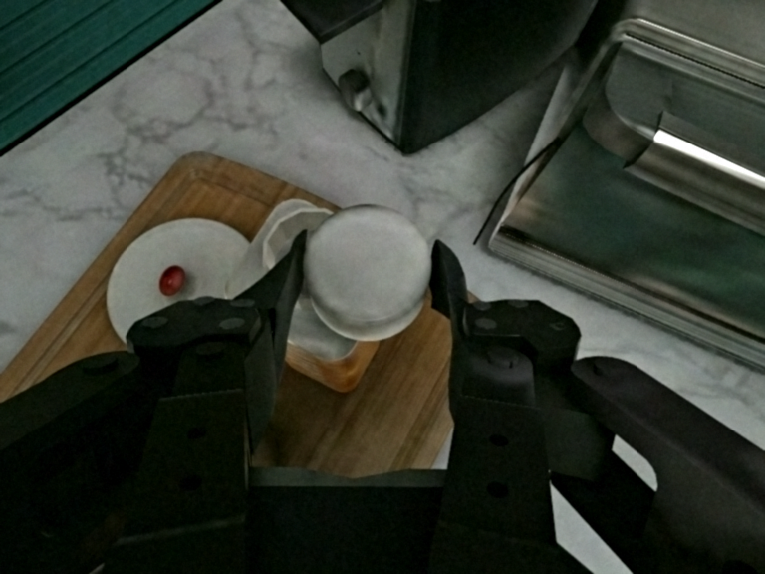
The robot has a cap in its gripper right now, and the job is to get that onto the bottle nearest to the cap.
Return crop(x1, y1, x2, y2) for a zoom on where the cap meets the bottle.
crop(240, 150, 620, 530)
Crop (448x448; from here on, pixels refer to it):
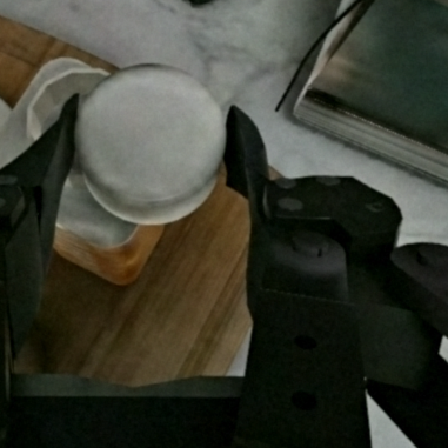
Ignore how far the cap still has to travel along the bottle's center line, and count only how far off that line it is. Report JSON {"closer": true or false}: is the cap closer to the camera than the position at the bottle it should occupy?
{"closer": true}
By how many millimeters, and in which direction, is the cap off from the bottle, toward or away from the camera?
16 mm toward the camera
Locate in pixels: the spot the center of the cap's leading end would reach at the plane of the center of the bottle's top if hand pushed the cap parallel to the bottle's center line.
x=151, y=160
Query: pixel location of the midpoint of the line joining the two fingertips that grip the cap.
x=151, y=135
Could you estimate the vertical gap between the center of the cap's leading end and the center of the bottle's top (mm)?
4 mm
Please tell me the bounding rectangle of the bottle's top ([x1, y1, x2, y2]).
[26, 68, 142, 175]
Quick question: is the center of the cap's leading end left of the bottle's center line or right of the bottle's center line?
right
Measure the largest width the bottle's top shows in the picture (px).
117 px
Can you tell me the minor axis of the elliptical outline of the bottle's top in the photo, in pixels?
106 px
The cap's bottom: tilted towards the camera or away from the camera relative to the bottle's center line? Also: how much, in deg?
0°
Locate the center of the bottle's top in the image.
x=84, y=120
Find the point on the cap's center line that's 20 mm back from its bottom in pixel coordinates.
x=151, y=133
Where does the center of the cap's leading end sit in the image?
x=151, y=156
